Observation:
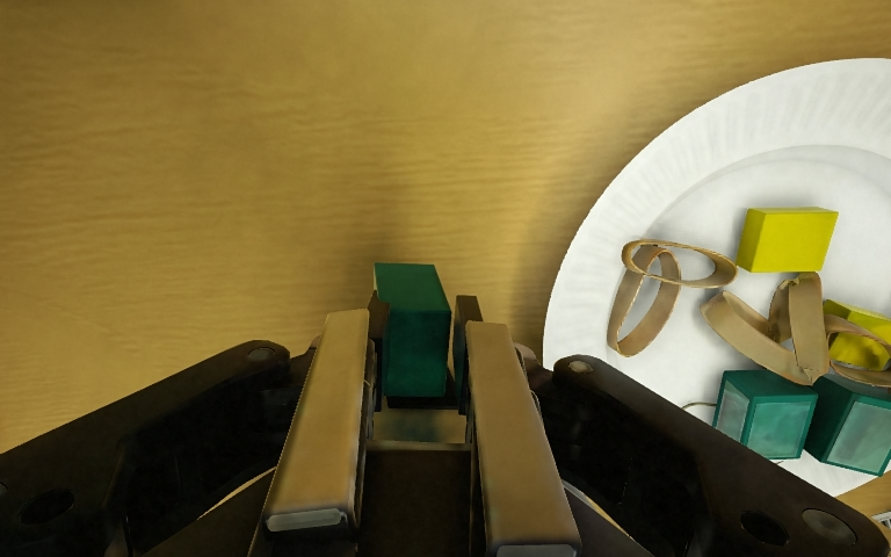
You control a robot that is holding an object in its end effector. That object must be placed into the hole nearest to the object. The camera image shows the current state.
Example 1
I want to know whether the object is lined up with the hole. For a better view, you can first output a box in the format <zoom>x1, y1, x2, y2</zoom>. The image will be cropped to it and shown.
<zoom>310, 230, 510, 430</zoom>
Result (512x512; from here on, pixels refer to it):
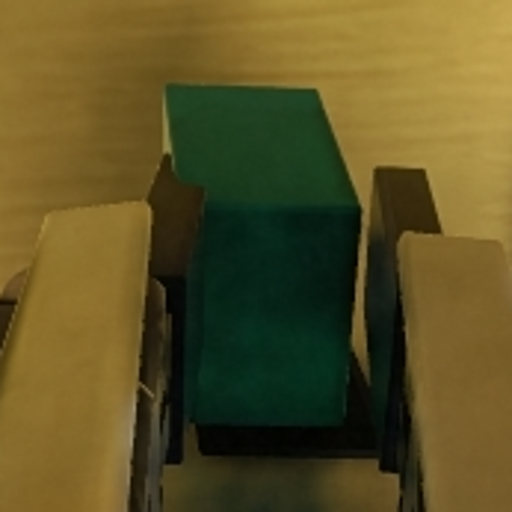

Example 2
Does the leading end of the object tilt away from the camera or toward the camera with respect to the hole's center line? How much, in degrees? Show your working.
Leading end at (247, 350)
30 mm back along its center line: (247, 170)
If it were straight, that would be at (251, 153)
The difference has a component of 14.3 px toward the camera
At about 2.84 px/mm, that's 14.3 / 2.84 = 5.0 mm
Its tail end leans asin(5.0 / 30) = 10° that way, so its leading end points away from the camera
So: 10 degrees away

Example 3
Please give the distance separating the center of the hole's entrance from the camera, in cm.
16.9 cm

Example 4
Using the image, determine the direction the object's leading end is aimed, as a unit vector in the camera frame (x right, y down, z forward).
[-0.04, 0.87, 0.49]

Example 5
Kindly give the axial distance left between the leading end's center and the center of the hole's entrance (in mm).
5.4

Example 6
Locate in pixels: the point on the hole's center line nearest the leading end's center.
(279, 348)
